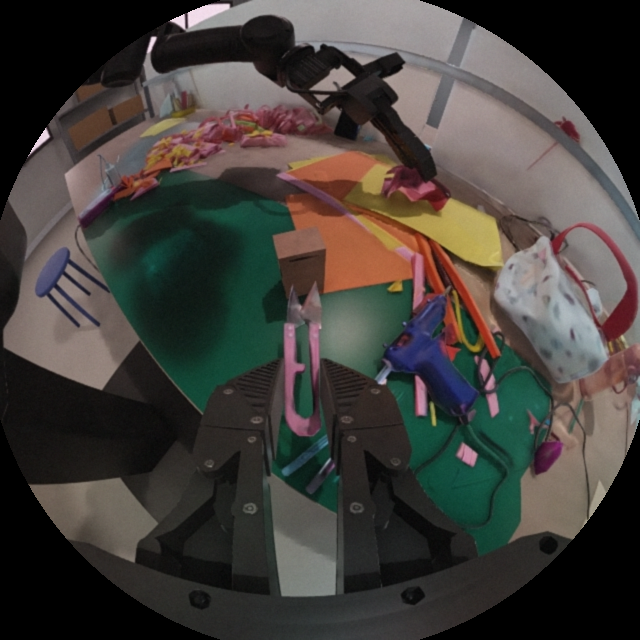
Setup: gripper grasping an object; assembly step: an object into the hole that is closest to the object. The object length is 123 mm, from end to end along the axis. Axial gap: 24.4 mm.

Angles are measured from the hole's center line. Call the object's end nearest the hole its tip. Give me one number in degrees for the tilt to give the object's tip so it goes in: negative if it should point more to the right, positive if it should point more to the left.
+13°

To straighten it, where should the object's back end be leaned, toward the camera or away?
It should be leaned away from the camera.

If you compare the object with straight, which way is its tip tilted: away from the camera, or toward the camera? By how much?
Away from the camera, 9 degrees

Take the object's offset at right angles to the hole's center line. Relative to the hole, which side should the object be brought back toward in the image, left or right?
Right

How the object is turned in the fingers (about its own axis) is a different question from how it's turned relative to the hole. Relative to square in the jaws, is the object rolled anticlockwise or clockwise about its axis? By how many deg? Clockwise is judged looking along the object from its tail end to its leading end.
Anticlockwise, 6 degrees
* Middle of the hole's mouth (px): x=303, y=258
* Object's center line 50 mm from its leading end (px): x=304, y=333
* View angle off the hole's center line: 51 degrees
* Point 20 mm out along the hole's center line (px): x=309, y=275
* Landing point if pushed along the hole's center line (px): x=297, y=260
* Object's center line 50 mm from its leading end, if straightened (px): x=320, y=334
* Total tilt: 15 degrees
